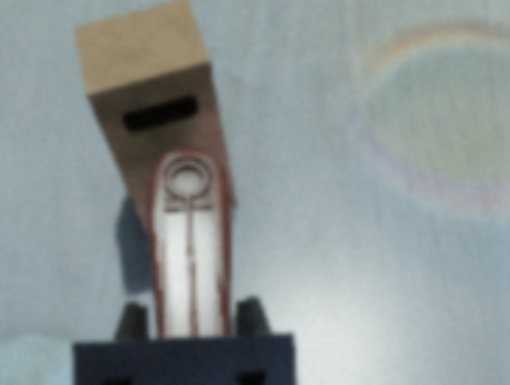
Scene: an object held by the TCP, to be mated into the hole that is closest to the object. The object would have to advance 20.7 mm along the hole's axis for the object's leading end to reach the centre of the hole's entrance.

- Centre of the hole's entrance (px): [161, 114]
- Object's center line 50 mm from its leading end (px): [191, 278]
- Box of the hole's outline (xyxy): [120, 93, 199, 134]
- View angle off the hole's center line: 47°
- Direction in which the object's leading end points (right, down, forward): [-0.06, -0.86, 0.50]
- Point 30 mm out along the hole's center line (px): [177, 174]
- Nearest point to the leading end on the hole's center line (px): [172, 155]
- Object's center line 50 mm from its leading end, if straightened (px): [220, 268]
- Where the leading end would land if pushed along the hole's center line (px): [174, 111]
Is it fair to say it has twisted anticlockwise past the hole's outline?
No
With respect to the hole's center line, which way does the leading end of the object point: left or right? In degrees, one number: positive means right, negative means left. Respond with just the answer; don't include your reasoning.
11
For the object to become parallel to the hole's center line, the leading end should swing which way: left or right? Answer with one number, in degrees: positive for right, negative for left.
-11
